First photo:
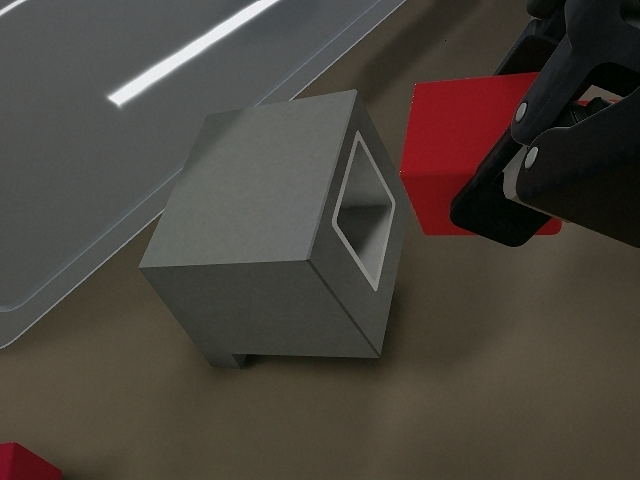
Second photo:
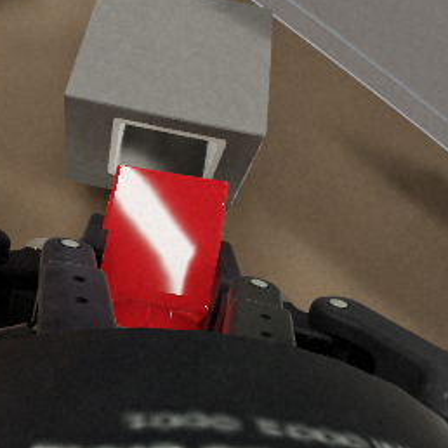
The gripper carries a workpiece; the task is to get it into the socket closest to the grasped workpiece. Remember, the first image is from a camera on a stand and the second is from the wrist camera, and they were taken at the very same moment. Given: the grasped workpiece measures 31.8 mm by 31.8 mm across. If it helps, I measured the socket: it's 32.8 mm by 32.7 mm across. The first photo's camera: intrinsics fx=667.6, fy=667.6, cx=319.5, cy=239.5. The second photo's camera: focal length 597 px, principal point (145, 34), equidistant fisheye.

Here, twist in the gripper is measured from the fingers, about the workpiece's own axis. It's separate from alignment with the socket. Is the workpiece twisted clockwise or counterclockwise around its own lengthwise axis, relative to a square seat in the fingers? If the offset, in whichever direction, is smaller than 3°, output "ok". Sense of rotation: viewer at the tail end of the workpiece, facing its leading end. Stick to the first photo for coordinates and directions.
counterclockwise
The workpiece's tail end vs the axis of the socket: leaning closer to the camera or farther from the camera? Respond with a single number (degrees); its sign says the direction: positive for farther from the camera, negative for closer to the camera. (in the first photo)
4
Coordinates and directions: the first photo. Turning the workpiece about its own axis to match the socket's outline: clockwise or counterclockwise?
clockwise
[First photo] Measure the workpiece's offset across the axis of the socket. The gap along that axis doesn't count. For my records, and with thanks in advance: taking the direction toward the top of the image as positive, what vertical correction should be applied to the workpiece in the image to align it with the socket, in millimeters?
-13.6 mm
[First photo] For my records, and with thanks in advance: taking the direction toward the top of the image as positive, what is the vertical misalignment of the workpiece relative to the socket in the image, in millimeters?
+13.6 mm
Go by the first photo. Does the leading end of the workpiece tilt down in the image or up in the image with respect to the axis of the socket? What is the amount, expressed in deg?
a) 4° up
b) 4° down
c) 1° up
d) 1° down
a
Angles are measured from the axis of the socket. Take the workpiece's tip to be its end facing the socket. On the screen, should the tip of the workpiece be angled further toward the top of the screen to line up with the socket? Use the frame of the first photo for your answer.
No
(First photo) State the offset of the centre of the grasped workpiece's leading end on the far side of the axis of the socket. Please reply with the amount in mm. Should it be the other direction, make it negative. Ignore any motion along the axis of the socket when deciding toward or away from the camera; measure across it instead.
-9.5
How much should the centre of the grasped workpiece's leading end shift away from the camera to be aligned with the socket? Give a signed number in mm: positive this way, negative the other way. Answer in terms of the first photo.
9.5
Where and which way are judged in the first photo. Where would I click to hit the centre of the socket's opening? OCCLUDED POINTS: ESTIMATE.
(367, 212)
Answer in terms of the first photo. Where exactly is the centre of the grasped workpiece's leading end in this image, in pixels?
(419, 161)
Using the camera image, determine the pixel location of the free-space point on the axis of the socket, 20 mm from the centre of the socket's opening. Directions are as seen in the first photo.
(427, 207)
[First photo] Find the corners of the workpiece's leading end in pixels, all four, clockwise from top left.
(414, 81), (437, 150), (424, 237), (398, 174)
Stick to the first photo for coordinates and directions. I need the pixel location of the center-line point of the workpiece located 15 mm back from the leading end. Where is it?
(472, 158)
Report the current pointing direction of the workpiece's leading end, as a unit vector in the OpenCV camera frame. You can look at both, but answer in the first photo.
[-0.92, 0.00, 0.39]
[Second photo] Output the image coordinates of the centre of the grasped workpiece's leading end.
(171, 194)
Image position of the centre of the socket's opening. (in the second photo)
(163, 158)
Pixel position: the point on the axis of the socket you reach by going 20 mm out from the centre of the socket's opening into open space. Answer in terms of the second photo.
(153, 209)
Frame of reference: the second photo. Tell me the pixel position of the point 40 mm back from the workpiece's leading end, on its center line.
(146, 322)
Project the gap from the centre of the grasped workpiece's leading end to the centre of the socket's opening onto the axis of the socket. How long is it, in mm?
21.9 mm
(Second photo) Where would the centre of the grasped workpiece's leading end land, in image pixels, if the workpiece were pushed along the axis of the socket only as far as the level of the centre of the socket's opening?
(181, 135)
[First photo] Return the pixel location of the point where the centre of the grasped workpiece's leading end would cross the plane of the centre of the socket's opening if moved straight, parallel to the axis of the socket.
(350, 169)
